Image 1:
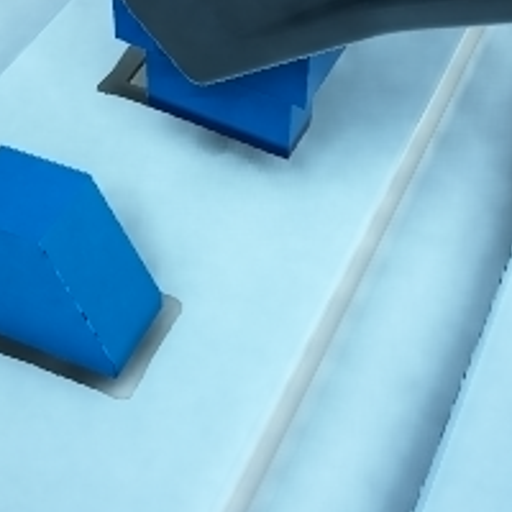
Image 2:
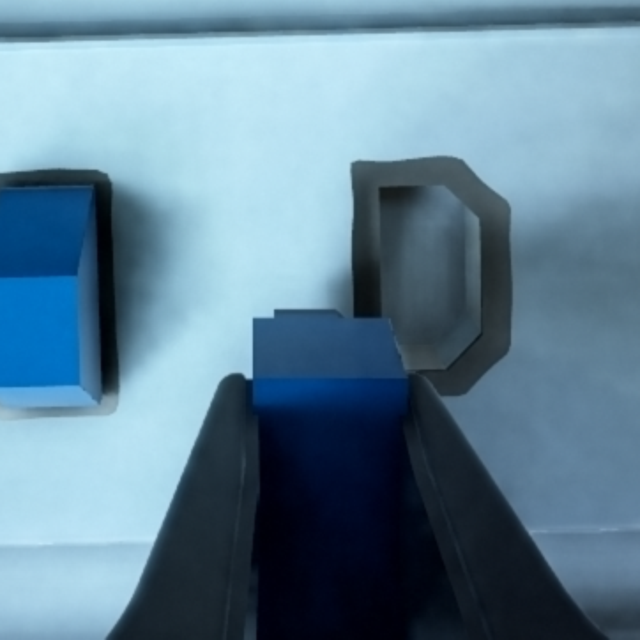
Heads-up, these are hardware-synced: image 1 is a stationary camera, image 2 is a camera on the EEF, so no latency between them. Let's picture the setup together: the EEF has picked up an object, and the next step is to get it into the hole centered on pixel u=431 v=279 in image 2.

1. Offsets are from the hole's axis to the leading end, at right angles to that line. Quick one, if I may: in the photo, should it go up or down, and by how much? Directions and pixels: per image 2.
Up, 9.3 mm

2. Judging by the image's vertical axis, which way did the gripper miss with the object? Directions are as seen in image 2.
Down

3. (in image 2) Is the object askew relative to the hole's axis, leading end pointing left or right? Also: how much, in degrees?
Right, 0.6°

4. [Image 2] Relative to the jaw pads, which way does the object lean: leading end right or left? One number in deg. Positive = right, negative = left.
0.0

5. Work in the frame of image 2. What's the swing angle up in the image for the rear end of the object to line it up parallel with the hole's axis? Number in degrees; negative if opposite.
+4.0
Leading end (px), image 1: [233, 109]
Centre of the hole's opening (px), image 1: [212, 76]
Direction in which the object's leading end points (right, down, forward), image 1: [-0.08, 0.71, 0.70]
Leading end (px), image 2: [315, 395]
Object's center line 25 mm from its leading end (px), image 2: [328, 502]
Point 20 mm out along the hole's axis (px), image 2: [460, 323]
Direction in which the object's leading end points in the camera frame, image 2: [0.01, -0.13, 0.99]
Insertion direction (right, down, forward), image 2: [0.00, -0.06, 1.00]
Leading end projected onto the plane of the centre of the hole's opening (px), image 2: [311, 372]
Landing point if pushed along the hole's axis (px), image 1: [236, 164]

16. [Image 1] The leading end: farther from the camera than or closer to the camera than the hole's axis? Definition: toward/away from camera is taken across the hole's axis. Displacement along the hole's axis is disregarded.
Closer

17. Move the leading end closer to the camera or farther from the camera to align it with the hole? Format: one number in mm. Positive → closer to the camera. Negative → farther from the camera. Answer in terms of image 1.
-14.8
